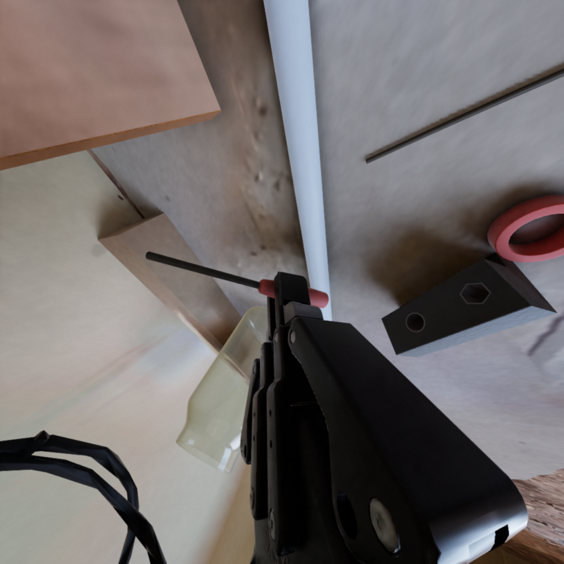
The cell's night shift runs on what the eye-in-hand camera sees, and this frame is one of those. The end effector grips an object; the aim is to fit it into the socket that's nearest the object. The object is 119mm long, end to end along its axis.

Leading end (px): (325, 301)
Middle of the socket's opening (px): (414, 322)
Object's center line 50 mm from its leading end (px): (261, 284)
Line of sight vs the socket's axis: 36°
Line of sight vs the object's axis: 60°
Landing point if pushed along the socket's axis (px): (433, 321)
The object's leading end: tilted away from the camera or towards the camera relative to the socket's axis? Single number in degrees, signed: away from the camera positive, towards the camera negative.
-1
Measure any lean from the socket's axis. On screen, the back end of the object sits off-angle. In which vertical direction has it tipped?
Up
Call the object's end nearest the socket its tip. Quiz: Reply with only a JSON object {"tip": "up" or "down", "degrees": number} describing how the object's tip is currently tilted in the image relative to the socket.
{"tip": "down", "degrees": 3}
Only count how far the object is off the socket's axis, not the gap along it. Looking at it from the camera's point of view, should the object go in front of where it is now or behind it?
behind
